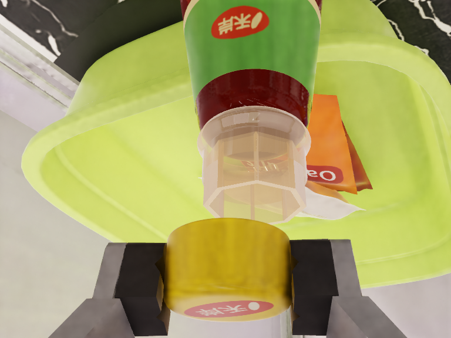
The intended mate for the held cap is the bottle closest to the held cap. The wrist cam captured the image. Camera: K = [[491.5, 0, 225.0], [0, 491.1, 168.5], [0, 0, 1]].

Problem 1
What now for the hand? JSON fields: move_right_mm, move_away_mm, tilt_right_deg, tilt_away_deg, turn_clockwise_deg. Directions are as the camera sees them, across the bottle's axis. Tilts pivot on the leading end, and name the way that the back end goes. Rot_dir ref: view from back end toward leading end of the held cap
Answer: {"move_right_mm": 6.7, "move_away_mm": -6.7, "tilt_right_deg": 0, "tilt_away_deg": -1, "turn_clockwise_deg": 0}
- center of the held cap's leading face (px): (228, 242)
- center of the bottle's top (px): (255, 206)
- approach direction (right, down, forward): [0.02, -0.85, 0.52]
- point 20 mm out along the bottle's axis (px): (256, 284)
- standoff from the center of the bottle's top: 6.9 mm
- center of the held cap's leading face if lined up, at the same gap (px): (255, 231)
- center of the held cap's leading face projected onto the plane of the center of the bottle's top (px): (228, 217)
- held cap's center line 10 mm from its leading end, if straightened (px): (228, 280)
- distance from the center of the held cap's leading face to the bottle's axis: 9.5 mm
